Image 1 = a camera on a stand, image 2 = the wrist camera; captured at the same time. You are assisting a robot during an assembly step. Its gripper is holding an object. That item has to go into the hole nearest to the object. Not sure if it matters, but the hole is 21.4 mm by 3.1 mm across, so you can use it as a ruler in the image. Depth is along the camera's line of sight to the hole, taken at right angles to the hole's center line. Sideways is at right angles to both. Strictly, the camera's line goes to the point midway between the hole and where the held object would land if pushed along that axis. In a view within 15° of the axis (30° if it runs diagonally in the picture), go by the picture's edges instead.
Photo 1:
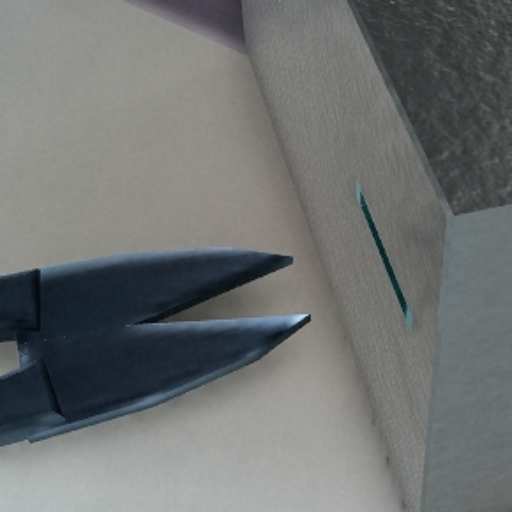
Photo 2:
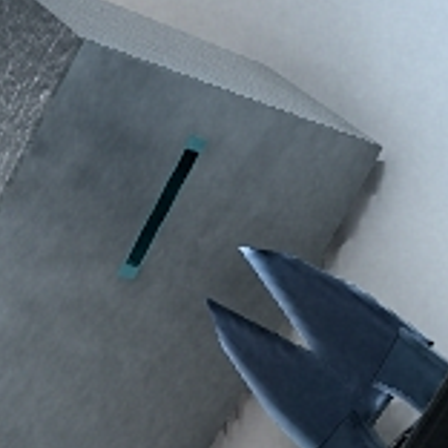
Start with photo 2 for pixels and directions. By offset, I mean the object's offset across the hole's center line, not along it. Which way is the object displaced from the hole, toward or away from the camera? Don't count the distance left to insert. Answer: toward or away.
away
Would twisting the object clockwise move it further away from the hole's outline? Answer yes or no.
Yes
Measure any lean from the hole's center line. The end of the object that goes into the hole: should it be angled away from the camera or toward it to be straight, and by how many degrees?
Away from the camera, 2°
